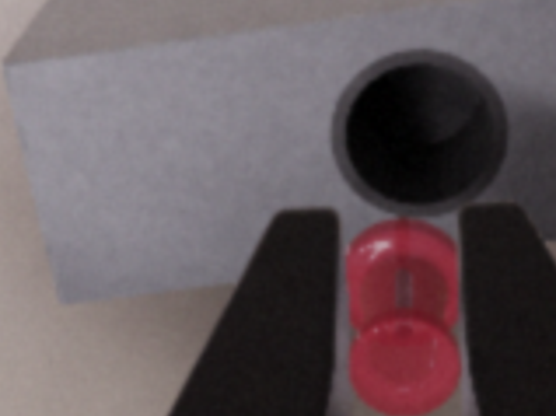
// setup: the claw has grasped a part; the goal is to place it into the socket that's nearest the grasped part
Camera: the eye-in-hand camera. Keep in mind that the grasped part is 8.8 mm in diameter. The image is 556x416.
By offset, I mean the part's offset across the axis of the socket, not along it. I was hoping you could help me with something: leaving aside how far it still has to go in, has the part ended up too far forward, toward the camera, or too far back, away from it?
back

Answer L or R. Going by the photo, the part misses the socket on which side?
L

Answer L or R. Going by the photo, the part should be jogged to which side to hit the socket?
R
